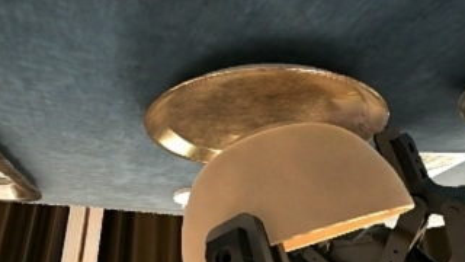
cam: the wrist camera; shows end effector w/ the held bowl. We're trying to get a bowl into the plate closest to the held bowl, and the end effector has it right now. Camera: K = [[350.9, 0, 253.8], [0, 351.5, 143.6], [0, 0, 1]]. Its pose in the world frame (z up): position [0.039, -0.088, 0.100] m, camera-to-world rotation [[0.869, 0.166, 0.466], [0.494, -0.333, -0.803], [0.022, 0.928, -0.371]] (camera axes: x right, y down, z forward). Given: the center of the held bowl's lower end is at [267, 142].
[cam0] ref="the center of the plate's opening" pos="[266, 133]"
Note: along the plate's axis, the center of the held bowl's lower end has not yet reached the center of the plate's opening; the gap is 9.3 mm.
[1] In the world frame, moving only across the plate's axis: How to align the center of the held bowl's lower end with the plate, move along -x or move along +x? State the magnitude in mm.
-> 4.6 mm +x
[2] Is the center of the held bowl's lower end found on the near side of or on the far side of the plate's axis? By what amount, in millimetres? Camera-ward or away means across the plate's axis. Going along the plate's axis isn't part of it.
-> 9.2 mm to the near side
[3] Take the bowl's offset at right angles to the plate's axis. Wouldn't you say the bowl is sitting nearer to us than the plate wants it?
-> Yes
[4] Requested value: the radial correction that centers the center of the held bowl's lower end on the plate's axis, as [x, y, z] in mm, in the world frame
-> [4.6, -8.0, 0.0]
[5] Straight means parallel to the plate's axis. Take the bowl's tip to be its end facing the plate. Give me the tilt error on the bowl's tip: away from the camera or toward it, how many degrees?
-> Toward the camera, 2°
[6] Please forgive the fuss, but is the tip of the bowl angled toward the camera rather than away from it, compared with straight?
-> Yes
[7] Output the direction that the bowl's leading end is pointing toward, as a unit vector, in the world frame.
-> [-0.23, -0.11, -0.97]
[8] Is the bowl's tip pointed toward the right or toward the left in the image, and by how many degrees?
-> Toward the left, 15°
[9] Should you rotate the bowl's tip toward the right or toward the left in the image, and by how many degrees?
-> Toward the right, 15°
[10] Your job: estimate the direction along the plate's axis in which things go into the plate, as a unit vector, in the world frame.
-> [0.00, 0.00, -1.00]
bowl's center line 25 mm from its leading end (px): [281, 183]
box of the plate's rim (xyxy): [151, 71, 382, 167]
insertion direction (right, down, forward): [-0.02, -0.93, 0.37]
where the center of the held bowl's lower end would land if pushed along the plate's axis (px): [266, 126]
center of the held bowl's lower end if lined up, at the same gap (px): [266, 147]
